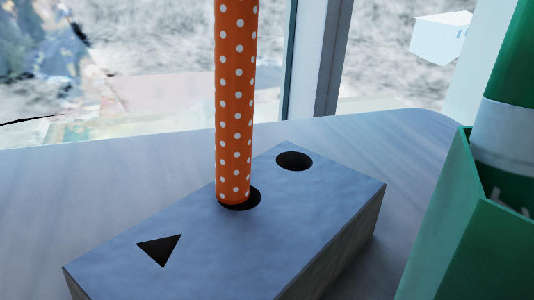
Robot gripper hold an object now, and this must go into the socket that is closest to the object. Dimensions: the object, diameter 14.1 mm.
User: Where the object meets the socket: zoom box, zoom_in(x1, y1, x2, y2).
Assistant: zoom_in(160, 100, 330, 270)
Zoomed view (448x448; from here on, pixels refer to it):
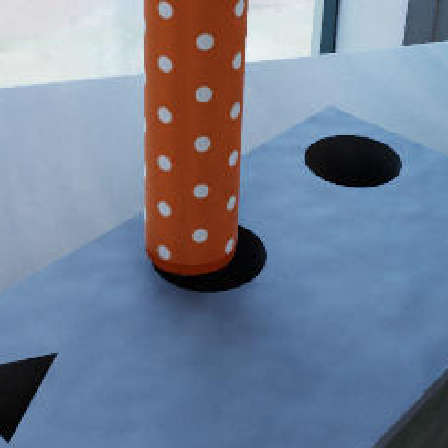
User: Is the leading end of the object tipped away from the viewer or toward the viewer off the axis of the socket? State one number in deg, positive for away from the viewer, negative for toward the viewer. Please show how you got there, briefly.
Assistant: If it were straight, the object would be seen about 52° from end-on
It's seen about 55° from end-on
Its back end leans 55 - 52 = 3° away from the viewer, so its leading end points toward the viewer
=> -3
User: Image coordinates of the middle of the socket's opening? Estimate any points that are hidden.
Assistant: (209, 254)
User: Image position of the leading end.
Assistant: (190, 251)
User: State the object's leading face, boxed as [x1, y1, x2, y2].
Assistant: [145, 226, 235, 277]
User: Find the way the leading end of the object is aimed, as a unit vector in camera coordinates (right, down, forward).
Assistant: [-0.06, 0.89, 0.46]
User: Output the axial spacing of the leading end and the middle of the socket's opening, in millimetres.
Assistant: 1.0
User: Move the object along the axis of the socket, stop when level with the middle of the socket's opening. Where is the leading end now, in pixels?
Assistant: (190, 256)
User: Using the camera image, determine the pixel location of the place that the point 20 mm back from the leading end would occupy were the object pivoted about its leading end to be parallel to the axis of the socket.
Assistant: (191, 141)
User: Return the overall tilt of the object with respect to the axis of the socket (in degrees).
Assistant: 3
